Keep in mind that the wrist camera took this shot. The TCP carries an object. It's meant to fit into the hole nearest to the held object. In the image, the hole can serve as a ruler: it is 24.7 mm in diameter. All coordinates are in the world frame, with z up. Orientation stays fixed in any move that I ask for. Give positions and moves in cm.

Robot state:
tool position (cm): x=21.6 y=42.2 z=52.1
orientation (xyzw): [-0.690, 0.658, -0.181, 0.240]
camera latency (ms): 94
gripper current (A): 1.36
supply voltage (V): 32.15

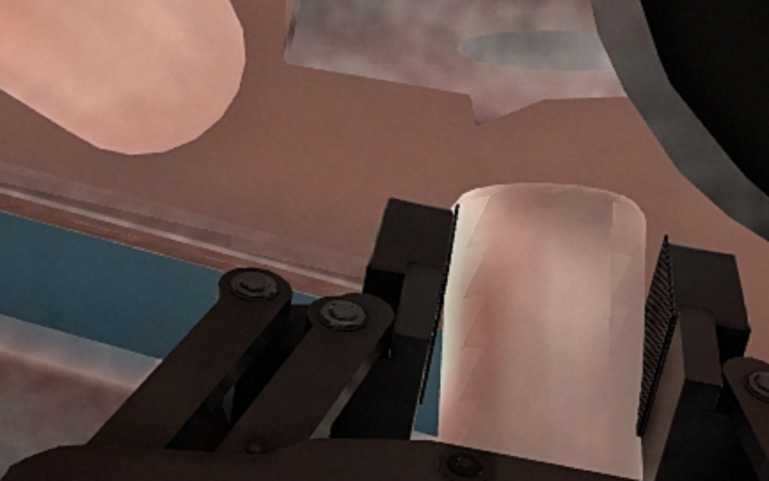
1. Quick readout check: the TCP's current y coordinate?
42.2 cm

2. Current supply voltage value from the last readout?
32.15 V
